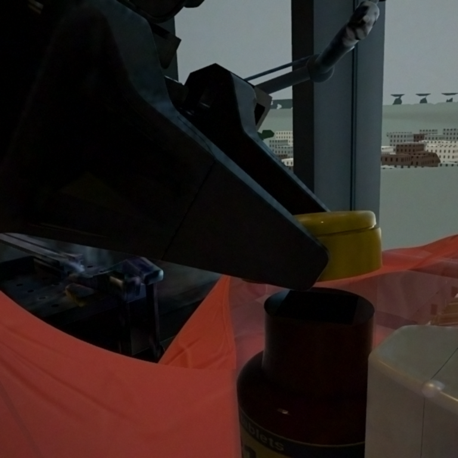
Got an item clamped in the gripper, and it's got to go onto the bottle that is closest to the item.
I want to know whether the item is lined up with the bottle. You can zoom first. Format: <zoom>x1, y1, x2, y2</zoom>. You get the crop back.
<zoom>180, 170, 400, 390</zoom>
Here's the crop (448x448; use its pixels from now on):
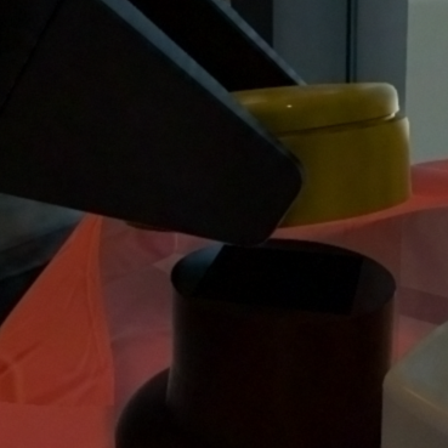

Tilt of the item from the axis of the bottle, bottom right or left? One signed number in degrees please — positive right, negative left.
7

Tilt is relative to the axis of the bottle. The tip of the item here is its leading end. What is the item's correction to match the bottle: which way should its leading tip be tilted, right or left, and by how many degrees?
Left, 7 degrees

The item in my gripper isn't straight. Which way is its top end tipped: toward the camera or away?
Away from the camera.

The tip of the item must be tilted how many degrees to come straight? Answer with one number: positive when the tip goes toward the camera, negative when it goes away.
-9°
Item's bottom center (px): [263, 203]
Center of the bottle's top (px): [280, 275]
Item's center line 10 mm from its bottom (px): [255, 133]
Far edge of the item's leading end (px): [266, 184]
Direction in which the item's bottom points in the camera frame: [0.12, 0.99, 0.04]

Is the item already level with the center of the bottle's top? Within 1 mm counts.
No
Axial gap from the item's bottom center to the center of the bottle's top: 11 mm
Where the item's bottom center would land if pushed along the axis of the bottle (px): [262, 274]
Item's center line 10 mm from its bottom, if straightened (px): [263, 134]
